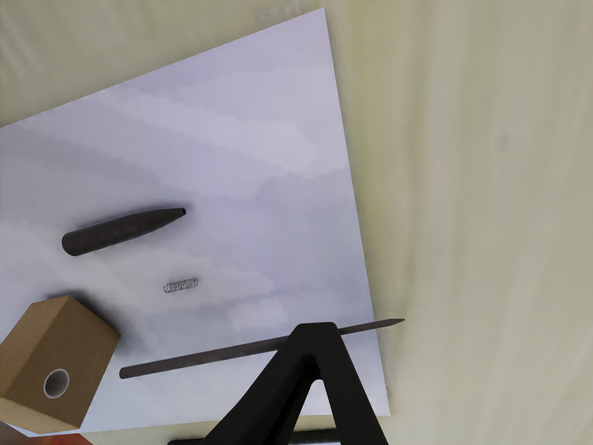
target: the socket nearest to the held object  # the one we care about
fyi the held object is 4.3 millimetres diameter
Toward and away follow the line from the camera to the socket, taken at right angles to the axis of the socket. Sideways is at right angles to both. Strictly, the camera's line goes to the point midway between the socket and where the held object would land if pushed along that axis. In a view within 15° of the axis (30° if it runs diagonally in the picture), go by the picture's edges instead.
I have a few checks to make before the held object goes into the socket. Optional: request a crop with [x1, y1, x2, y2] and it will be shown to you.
[10, 250, 200, 440]
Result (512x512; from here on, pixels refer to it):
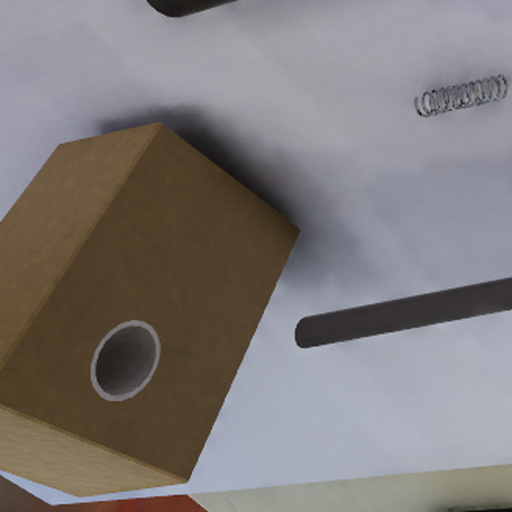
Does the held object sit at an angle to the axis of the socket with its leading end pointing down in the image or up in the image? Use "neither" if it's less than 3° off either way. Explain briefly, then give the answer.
Leading end at (305, 332)
30 mm back along its center line: (488, 297)
If it were straight, that would be at (487, 302)
The difference has a component of 4.8 px up in the image
At about 7.56 px/mm, that's 4.8 / 7.56 = 0.6 mm
Its rear end leans asin(0.6 / 30) = 1° that way, so its leading end points down in the image
So: neither
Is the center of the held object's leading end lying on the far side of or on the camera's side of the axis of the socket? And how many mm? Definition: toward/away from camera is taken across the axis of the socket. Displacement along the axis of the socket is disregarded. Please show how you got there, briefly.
Leading end at (305, 332), socket at (126, 359)
Gap along the axis ≈ 33.8 mm
Pushed straight in, it lands at (116, 363)
Its miss has a component of 10.0 px towards the camera
Scale that way ≈ 6.22 px/mm
Offset = 10.0 / 6.22 = 1.6 mm
So: Camera's side, 1.6 mm
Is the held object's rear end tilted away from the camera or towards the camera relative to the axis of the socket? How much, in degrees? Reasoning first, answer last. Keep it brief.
If it were straight, the held object would be seen about 49° from end-on
It's seen about 49° from end-on
Its rear end leans 49 - 49 = 0°
So: 0°
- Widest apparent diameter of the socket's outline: 75 px
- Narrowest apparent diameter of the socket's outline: 54 px
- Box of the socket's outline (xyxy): [95, 325, 155, 395]
